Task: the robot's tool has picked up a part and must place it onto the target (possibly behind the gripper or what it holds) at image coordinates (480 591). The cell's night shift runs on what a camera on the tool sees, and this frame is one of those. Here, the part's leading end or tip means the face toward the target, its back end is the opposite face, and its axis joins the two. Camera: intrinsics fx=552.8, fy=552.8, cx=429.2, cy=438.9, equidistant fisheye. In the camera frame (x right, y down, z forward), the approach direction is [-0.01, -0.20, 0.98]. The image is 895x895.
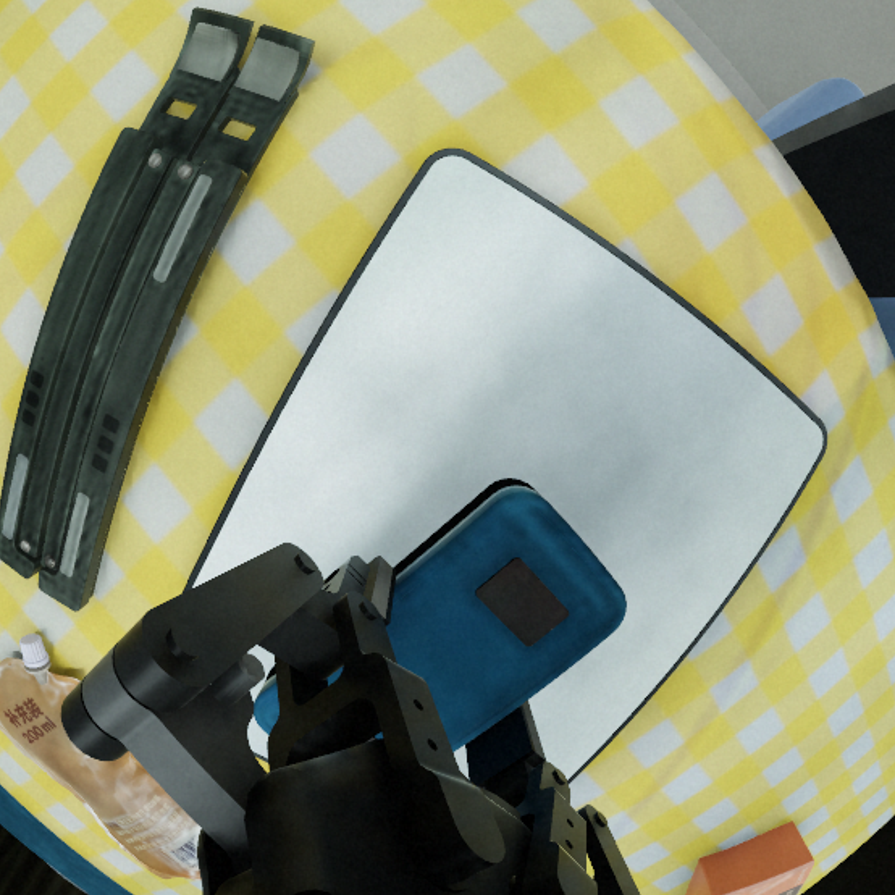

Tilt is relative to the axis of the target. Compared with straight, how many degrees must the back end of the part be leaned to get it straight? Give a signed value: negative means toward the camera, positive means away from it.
+4°
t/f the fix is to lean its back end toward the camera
false
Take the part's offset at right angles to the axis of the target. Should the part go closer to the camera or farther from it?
Farther
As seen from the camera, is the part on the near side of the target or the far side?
near
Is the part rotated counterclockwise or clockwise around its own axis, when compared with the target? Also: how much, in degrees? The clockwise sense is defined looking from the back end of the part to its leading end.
17 degrees clockwise
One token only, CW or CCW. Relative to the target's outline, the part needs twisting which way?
CCW
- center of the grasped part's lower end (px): [432, 638]
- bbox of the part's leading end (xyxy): [257, 463, 615, 768]
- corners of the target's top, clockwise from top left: [441, 134], [837, 434], [494, 852], [138, 690]
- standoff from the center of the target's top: 60.7 mm
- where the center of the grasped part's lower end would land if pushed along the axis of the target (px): [430, 562]
